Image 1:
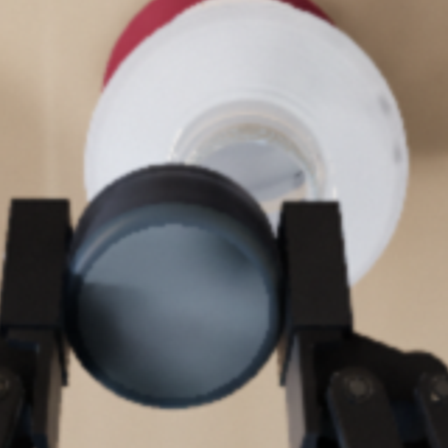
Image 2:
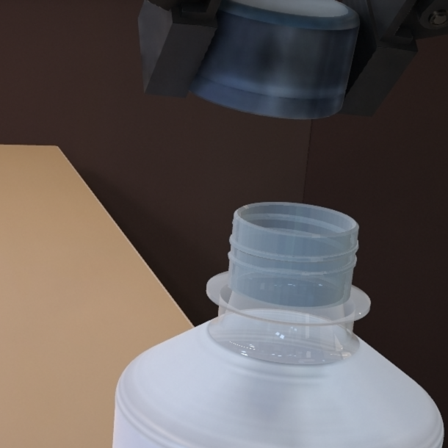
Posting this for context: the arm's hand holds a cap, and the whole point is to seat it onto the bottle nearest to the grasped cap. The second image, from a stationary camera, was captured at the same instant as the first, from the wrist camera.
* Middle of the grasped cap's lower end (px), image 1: (173, 260)
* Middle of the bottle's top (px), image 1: (248, 206)
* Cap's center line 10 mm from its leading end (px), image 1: (173, 289)
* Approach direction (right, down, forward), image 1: [0.04, -0.18, 0.98]
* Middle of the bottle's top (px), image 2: (296, 217)
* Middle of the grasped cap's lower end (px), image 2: (259, 92)
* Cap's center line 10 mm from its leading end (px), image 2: (270, 40)
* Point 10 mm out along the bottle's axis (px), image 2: (301, 168)
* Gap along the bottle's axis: 2.50 cm
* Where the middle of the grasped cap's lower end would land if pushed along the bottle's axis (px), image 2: (246, 221)
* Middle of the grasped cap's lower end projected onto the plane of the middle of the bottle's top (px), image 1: (181, 222)
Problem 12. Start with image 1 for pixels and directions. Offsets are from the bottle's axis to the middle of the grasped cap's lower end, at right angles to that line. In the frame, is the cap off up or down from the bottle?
down
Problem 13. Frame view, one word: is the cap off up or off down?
down
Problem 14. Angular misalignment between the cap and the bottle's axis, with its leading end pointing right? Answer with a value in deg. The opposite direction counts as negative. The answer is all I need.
-3
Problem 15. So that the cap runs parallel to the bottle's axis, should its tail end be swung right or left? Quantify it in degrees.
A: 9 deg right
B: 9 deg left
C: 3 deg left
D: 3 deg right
C
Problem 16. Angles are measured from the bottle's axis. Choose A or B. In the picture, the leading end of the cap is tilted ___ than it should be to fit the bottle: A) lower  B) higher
B
